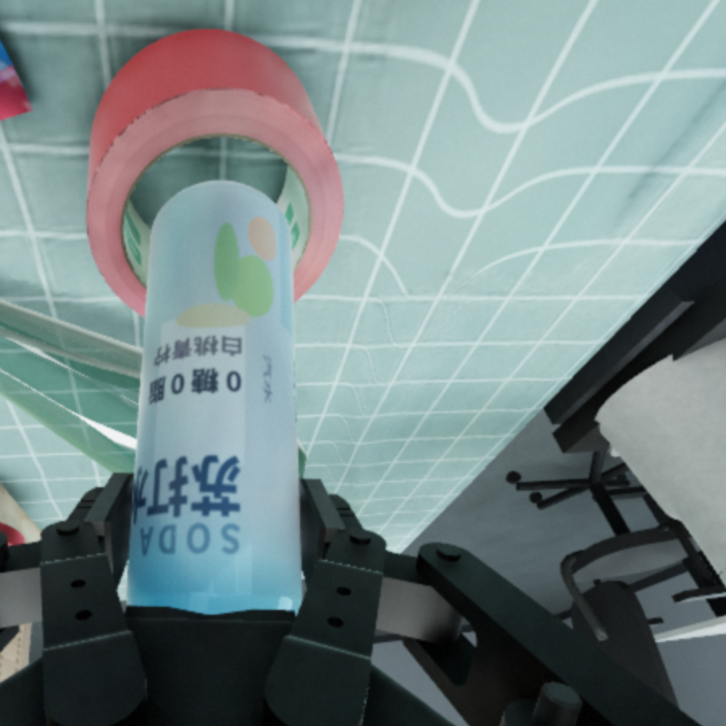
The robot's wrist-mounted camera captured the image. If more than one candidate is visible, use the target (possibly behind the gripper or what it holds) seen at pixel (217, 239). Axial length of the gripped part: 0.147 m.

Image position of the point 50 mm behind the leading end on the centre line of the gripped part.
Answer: (219, 347)
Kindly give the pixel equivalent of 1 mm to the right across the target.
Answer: 2.5
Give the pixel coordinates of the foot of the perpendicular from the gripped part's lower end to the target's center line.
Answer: (219, 252)
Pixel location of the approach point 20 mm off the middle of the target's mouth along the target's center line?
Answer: (223, 271)
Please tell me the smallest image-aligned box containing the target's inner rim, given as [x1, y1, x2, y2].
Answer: [123, 138, 308, 311]
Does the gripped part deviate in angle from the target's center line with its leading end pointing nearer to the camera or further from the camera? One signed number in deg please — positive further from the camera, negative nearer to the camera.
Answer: -13.0
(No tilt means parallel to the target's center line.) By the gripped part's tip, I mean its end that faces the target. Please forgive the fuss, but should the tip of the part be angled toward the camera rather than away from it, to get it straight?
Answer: No
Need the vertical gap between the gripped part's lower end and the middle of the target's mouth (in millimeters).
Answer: 8.7 mm
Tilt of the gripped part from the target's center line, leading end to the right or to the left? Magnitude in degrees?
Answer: right, 9.3 degrees
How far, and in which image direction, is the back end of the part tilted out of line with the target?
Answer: 9.3° to the left
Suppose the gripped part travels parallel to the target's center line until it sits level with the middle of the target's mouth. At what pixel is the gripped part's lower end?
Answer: (219, 214)
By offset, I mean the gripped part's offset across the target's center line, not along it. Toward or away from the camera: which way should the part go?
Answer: Away from the camera
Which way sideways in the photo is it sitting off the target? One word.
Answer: right
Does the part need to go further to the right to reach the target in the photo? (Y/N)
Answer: N
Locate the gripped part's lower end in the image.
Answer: (221, 227)
